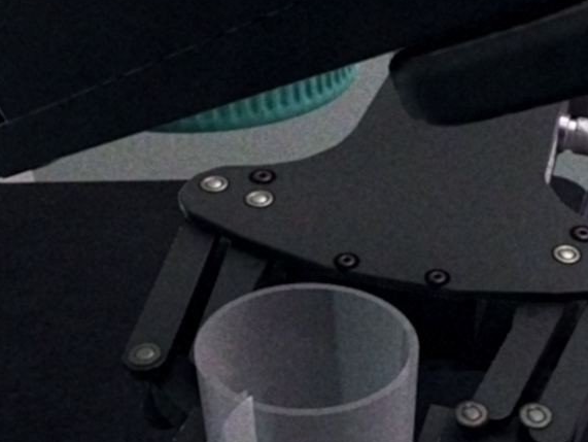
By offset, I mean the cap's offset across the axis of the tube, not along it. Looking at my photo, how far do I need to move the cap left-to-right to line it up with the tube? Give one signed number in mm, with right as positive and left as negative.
+9.8 mm
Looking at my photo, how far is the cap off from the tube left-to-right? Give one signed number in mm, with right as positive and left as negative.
-9.8 mm
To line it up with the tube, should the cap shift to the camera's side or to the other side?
the camera's side
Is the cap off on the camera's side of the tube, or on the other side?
the other side
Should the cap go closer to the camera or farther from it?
Closer
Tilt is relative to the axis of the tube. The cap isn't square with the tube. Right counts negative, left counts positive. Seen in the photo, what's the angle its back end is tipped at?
4°
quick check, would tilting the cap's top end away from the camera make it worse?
no
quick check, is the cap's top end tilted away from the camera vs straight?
no
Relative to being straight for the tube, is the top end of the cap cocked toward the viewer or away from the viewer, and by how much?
Toward the viewer, 2°
